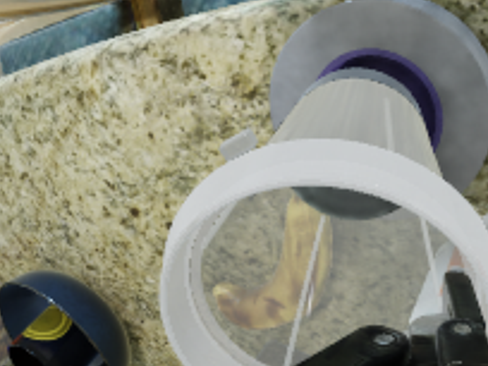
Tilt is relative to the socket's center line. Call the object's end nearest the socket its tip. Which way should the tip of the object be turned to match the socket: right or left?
Right
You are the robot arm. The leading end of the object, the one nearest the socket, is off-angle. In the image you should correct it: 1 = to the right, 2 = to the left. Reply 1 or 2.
1
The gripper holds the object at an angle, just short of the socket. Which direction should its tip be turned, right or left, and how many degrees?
Right, 16 degrees
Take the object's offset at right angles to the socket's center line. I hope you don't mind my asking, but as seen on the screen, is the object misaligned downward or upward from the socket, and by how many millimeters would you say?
Upward, 3.5 mm
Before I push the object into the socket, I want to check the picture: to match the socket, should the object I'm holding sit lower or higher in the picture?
lower
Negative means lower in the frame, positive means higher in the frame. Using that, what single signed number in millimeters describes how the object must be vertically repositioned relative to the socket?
-3.5 mm
